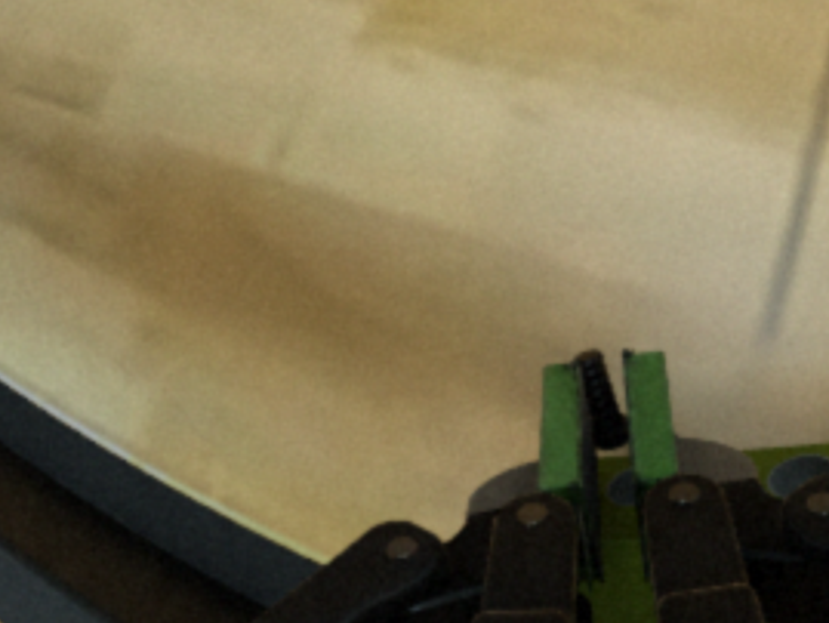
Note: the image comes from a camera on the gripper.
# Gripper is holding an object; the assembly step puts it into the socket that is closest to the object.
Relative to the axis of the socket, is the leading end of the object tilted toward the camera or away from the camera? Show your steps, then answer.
If it were straight, the object would be seen about 58° from end-on
It's seen about 63° from end-on
Its back end leans 63 - 58 = 5° away from the camera, so its leading end points toward the camera
So: toward
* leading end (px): (614, 443)
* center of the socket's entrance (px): (639, 484)
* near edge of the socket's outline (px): (645, 502)
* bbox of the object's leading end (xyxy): [591, 431, 637, 455]
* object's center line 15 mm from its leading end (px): (593, 375)
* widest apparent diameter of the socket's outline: 63 px
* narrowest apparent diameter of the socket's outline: 35 px
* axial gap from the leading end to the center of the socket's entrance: 10.9 mm
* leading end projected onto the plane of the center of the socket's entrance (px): (628, 486)
